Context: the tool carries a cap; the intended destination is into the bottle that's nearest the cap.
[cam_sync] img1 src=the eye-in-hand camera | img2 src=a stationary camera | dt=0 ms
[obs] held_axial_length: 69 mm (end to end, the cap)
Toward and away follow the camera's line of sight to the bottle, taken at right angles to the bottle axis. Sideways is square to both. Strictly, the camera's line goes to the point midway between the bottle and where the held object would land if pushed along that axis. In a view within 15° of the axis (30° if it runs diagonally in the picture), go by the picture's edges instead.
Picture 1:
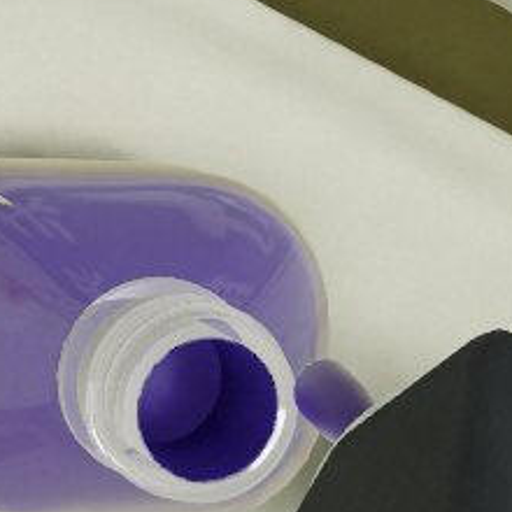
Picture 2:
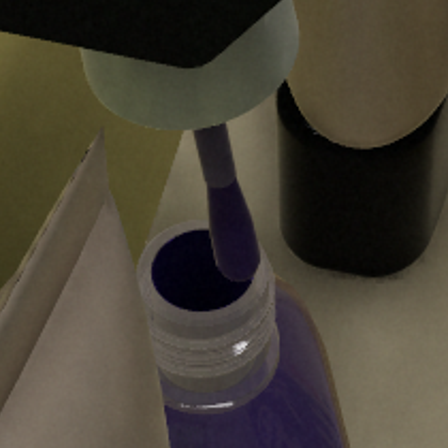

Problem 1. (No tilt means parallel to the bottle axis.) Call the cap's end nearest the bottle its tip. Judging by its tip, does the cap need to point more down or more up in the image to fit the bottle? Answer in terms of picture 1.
down
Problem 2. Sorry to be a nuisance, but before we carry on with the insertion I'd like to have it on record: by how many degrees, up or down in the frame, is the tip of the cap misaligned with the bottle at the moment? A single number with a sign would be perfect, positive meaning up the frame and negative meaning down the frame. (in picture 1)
+7°
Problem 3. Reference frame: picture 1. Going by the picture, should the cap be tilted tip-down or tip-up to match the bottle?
tip-down
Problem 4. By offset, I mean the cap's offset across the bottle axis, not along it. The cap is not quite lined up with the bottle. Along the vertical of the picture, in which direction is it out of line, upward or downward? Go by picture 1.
Upward
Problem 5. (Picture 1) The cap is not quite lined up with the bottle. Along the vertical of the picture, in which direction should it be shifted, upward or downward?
Downward
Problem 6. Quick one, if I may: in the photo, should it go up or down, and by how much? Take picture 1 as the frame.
Down, 5 mm
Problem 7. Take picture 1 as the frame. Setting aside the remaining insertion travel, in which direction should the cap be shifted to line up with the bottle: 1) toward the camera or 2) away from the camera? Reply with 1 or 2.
1
